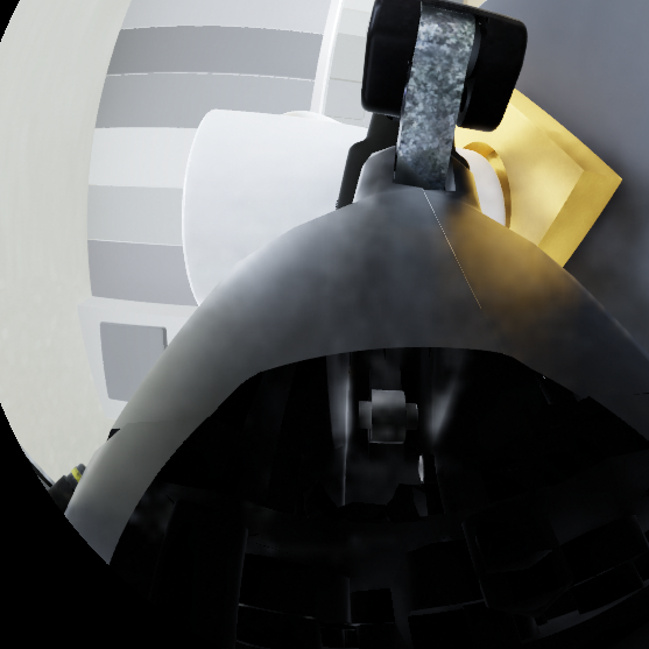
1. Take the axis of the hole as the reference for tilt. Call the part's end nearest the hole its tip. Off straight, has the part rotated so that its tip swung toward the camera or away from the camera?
Away from the camera

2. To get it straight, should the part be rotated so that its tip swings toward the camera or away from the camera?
Toward the camera

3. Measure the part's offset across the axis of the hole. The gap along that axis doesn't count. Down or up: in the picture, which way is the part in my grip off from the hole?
down
